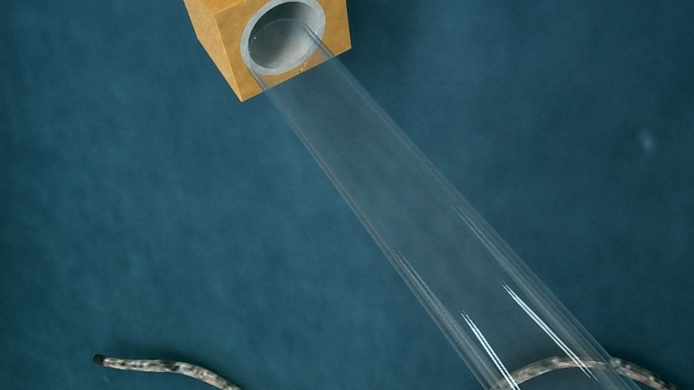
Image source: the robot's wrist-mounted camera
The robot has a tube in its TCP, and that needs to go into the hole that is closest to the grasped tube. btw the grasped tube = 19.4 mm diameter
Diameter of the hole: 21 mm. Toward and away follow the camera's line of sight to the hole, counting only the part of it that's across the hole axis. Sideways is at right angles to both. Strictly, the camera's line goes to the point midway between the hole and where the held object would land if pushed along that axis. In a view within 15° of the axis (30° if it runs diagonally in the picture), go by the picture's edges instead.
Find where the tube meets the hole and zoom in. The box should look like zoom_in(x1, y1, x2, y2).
zoom_in(140, 0, 430, 290)
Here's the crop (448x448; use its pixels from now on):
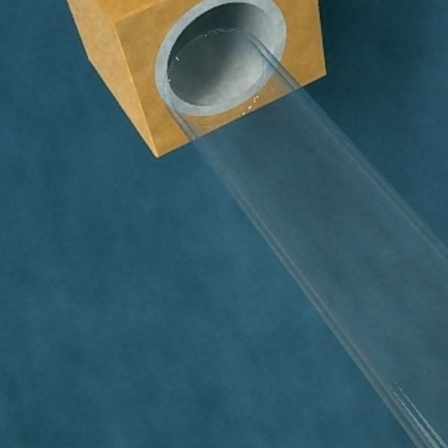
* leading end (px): [215, 79]
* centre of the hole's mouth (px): [222, 56]
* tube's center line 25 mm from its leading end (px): [284, 162]
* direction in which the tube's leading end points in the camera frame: [-0.48, -0.64, 0.60]
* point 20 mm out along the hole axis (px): [278, 126]
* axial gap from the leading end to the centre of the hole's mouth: 5.5 mm
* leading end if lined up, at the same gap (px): [237, 74]
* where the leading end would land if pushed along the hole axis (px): [201, 60]
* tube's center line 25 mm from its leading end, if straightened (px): [289, 172]
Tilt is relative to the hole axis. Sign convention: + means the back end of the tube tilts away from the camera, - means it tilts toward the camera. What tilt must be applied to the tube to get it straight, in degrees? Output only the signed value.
+6
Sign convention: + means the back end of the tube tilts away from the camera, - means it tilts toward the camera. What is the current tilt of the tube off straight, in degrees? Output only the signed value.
-6
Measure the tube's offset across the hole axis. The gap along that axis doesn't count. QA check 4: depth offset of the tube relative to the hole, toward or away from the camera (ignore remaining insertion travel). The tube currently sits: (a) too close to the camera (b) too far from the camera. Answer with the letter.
a
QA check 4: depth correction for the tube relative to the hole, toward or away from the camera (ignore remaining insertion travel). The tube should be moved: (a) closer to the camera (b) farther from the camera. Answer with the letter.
b
